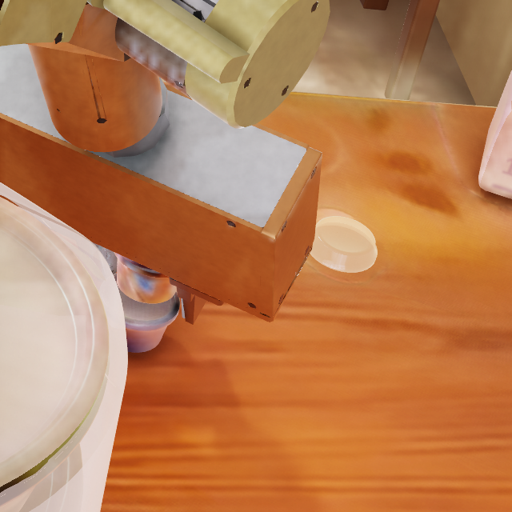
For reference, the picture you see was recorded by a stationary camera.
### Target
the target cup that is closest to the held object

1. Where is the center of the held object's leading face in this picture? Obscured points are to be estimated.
[145, 285]
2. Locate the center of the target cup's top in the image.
[140, 296]
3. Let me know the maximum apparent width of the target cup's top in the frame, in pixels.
82
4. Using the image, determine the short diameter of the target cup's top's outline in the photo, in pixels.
54
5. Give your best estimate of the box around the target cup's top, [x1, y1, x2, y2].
[99, 268, 180, 324]
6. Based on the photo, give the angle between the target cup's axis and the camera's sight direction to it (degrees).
48.8
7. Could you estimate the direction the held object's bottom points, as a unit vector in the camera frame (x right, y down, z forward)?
[-0.23, 0.79, 0.56]
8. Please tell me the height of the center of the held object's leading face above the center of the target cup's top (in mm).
3.8
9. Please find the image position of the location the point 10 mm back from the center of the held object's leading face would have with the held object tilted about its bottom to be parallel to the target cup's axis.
[149, 271]
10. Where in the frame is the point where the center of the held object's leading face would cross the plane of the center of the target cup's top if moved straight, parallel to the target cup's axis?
[144, 291]
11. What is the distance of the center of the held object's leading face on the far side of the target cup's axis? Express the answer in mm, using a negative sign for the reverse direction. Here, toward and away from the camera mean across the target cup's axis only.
4.2
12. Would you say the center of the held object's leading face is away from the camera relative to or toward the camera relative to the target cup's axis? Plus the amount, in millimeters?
4.2 mm away
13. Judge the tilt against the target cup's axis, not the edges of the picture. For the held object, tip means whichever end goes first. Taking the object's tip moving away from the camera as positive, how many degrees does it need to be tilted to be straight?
4.2°
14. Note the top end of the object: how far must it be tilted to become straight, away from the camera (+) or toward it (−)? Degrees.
-4.2°
